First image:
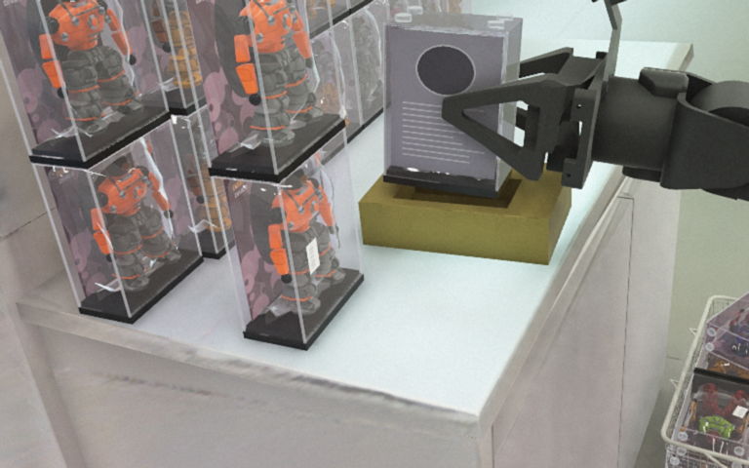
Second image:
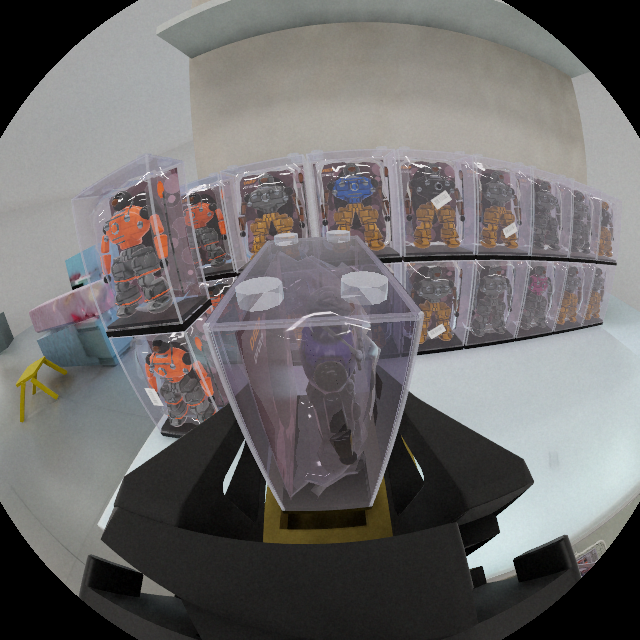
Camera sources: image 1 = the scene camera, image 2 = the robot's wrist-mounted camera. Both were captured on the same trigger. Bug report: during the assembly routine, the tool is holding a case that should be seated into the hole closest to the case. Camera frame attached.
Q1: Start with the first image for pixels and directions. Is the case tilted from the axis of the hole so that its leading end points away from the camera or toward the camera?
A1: toward
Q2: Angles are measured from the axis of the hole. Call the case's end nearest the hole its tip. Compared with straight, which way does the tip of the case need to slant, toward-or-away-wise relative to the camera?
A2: Away from the camera
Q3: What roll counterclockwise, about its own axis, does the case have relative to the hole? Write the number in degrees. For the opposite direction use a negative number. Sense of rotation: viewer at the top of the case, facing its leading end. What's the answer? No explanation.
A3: 1
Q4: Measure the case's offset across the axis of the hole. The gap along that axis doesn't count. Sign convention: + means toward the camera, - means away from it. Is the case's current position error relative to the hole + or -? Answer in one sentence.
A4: The error is -.
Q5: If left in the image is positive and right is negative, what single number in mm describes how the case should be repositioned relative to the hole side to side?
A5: -7 mm
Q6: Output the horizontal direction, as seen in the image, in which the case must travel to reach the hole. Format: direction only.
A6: right
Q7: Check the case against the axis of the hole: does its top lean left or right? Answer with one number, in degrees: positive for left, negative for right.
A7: -5
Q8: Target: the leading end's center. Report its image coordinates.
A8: (448, 178)
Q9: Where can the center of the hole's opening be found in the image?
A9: (457, 188)
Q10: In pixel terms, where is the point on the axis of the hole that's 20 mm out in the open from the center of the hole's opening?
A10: (456, 163)
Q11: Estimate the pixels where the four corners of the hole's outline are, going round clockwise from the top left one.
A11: (413, 171), (522, 179), (507, 208), (392, 198)
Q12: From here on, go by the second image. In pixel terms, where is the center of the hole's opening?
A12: (322, 465)
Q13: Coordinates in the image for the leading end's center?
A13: (324, 449)
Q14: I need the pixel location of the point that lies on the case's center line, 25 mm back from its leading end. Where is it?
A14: (322, 426)
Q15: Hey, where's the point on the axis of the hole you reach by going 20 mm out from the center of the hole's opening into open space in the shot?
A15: (318, 447)
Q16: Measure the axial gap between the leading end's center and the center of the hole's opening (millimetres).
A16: 7
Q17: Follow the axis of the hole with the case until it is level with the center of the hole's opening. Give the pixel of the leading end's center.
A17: (325, 455)
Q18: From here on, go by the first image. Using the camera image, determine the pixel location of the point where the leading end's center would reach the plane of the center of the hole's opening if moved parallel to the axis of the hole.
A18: (448, 186)
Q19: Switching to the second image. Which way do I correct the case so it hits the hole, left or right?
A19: left
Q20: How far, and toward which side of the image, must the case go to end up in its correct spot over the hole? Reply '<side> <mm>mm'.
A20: left 3mm
